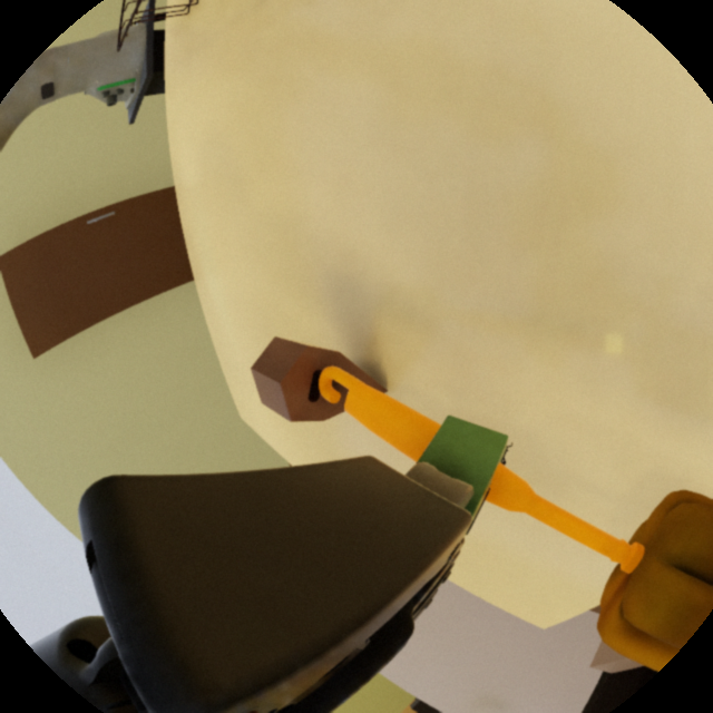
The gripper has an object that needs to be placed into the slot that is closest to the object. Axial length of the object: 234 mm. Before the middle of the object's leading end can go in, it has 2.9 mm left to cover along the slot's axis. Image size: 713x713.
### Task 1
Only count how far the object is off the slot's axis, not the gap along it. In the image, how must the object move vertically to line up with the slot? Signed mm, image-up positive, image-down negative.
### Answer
-5.7 mm

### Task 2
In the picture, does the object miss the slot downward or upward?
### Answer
It misses upward in the picture.

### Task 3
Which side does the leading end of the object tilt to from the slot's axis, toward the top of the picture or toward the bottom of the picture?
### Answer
up

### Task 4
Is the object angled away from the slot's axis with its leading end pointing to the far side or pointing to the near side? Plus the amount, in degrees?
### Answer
far side, 1°

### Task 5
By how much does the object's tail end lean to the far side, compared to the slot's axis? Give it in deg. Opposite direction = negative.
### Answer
-1
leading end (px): (322, 376)
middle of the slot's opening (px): (316, 386)
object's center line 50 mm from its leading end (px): (393, 422)
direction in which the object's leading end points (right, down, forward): [-0.64, -0.32, 0.70]
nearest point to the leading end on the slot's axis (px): (319, 387)
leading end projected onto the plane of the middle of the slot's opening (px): (318, 375)
